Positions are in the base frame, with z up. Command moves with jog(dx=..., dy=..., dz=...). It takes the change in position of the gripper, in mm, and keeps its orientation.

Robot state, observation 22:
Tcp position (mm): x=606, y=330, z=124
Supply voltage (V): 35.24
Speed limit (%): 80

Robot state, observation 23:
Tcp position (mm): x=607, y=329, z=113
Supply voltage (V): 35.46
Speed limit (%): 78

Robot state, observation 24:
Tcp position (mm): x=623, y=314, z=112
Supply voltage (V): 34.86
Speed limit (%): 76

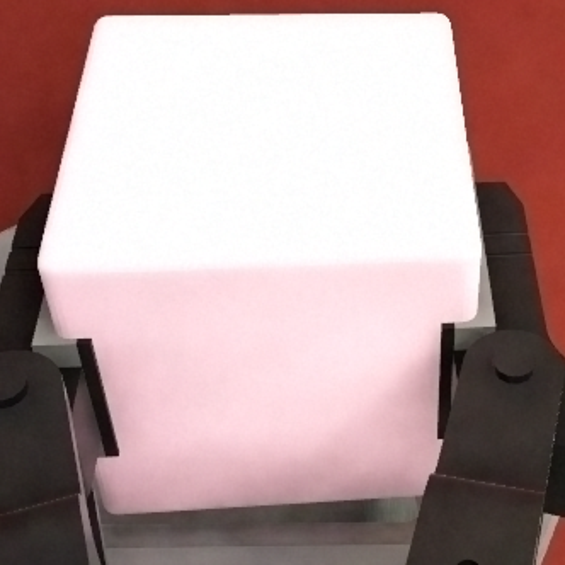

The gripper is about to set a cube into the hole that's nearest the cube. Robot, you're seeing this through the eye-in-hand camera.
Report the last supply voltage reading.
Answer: 34.86 V

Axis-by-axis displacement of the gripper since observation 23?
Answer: x=16, y=-15, z=-1
